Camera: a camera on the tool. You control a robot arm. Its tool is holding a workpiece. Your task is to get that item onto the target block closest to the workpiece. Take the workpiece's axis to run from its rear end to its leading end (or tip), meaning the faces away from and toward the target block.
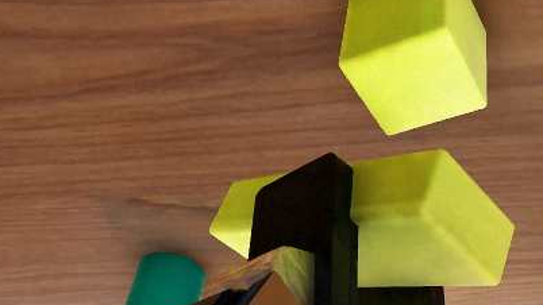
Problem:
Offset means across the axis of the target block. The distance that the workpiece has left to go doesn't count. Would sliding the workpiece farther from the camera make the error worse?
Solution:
Yes

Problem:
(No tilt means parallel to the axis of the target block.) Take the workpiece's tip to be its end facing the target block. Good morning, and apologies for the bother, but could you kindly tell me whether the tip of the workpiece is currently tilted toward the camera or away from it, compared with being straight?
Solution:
Toward

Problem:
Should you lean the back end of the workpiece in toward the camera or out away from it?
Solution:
toward

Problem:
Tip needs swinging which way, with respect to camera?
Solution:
Away from the camera.

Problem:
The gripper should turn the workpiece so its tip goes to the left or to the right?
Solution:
So the tip goes to the left.

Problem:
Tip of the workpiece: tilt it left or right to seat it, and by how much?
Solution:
Left by 11°

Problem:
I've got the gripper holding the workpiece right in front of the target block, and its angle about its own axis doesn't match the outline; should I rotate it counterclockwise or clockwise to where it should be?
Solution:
Rotate it 9° clockwise.

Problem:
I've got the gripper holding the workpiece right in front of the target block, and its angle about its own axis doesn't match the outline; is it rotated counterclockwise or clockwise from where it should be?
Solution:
It's rotated 9° counterclockwise from where it should be.

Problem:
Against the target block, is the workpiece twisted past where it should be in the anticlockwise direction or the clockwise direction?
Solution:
anticlockwise

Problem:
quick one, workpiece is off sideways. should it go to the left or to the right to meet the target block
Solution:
to the right
